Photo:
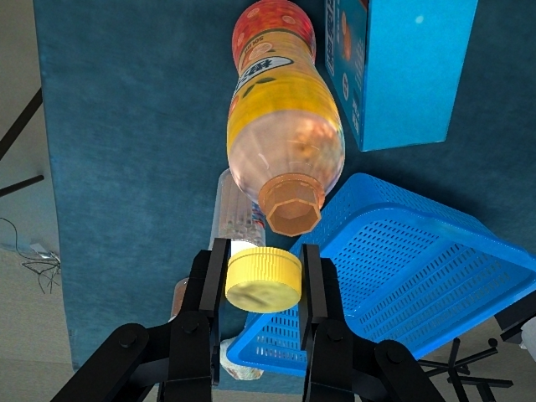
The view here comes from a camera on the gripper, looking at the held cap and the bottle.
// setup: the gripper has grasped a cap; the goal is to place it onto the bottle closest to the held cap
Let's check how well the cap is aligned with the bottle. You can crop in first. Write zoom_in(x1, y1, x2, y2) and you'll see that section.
zoom_in(190, 180, 360, 350)
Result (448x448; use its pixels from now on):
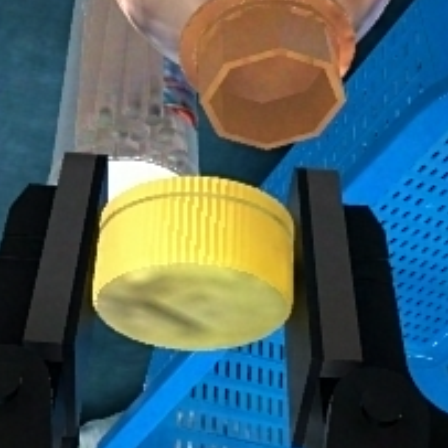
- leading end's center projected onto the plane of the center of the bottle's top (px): (190, 120)
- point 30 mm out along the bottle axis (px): (294, 247)
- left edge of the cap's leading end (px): (100, 229)
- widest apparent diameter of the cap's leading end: 195 px
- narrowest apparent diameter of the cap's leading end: 99 px
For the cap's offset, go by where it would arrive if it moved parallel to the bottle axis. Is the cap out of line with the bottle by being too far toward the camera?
No
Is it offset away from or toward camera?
Away
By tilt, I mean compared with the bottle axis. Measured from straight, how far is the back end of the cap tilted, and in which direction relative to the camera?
6°, away from the camera
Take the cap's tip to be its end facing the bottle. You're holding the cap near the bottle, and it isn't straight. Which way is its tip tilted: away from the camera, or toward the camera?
toward
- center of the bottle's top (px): (273, 101)
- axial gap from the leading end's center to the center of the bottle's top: 22.9 mm
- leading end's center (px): (196, 228)
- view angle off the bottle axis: 47°
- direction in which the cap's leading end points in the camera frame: [0.03, -0.76, 0.64]
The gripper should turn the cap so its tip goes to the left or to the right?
So the tip goes to the left.
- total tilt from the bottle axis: 8°
